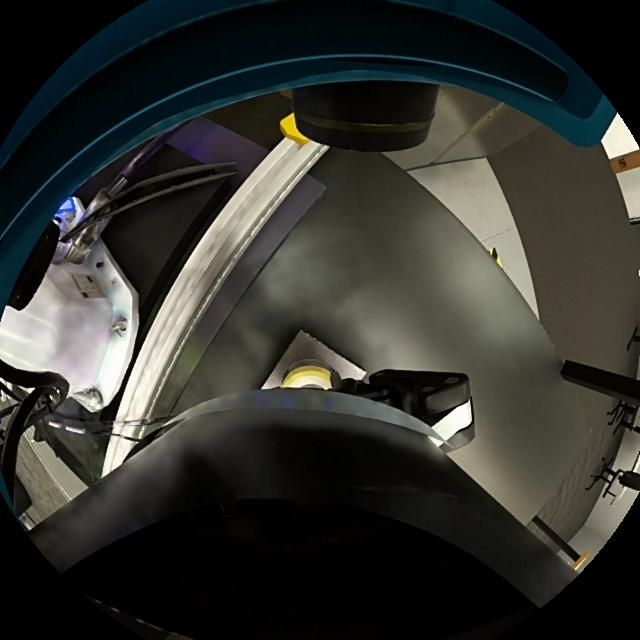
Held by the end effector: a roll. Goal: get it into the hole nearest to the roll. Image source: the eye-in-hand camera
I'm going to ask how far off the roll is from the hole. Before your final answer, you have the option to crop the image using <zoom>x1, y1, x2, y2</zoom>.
<zoom>260, 350, 360, 450</zoom>
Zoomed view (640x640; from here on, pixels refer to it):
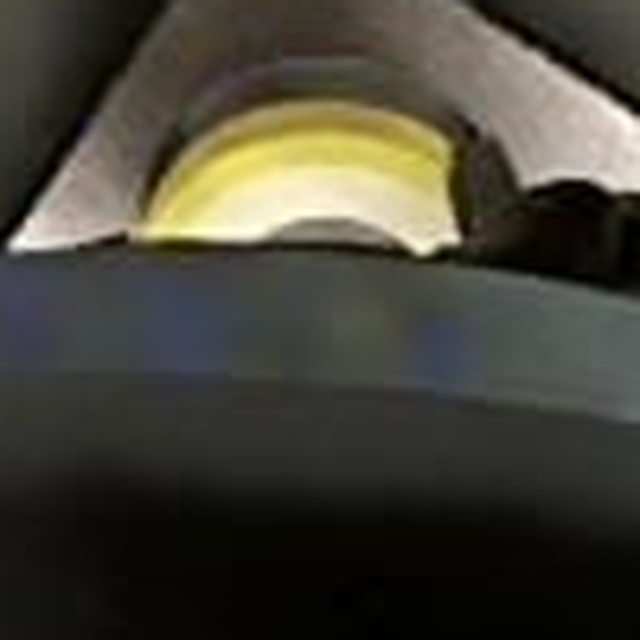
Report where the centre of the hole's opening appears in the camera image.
(324, 217)
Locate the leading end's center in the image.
(329, 262)
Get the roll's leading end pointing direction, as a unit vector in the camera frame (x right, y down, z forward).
[-0.01, -0.07, 1.00]
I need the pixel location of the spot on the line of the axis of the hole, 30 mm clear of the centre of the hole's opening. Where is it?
(341, 312)
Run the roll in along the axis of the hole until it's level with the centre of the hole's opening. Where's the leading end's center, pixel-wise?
(322, 218)
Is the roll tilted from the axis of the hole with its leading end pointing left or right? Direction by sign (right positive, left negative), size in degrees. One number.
5
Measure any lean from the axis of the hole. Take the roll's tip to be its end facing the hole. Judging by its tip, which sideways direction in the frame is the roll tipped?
Right
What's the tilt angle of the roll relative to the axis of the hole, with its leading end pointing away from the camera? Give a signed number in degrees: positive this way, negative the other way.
2
